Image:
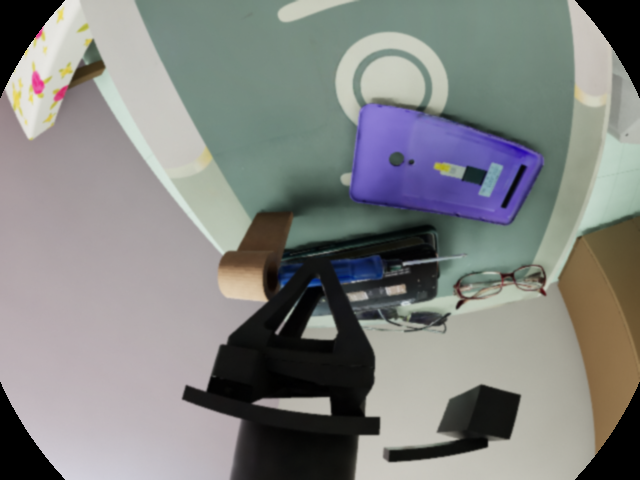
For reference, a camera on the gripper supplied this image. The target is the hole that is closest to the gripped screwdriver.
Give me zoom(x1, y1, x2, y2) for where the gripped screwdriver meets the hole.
zoom(250, 200, 390, 340)
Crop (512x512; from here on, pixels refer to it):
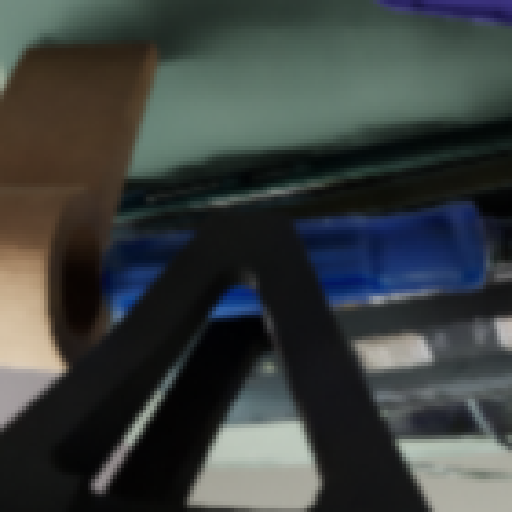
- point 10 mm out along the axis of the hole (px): (135, 283)

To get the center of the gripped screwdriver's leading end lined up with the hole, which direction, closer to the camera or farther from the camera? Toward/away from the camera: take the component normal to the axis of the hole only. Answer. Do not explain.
closer

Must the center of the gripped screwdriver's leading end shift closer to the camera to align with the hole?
yes

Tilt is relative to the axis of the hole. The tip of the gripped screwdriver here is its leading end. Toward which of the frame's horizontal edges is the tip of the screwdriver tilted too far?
Toward the bottom edge

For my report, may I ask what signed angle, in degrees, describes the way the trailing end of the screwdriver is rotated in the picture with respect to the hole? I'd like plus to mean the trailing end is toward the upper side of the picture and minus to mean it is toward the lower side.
+7°

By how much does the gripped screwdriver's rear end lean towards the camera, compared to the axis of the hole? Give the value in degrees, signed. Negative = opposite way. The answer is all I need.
-5

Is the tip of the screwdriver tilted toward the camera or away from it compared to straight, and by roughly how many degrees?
Toward the camera, 5°
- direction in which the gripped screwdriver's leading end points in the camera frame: [-0.99, 0.11, 0.07]
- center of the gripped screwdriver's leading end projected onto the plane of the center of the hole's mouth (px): (92, 281)
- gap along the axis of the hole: 3 mm
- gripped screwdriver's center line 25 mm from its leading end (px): (239, 269)
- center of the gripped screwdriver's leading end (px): (106, 281)
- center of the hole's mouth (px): (83, 280)
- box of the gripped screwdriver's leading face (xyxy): [95, 243, 116, 319]
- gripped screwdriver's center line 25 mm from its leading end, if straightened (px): (237, 286)
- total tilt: 9 degrees
